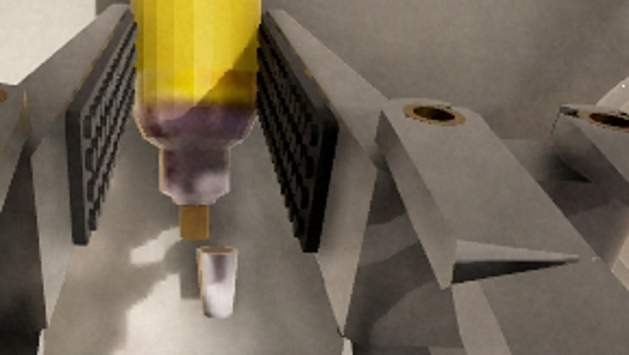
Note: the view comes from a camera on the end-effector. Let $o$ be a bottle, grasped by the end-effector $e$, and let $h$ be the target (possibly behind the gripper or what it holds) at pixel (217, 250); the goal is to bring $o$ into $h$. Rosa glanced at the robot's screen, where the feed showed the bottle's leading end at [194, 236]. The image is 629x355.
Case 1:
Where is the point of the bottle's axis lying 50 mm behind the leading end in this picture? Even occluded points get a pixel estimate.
[195, 38]

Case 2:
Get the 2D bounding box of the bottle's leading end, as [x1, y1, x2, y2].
[179, 234, 208, 239]

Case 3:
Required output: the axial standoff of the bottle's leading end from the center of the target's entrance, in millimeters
3.9 mm

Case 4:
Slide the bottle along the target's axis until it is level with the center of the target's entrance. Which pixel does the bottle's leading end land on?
[194, 252]

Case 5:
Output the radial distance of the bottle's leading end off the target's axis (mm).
6.7 mm
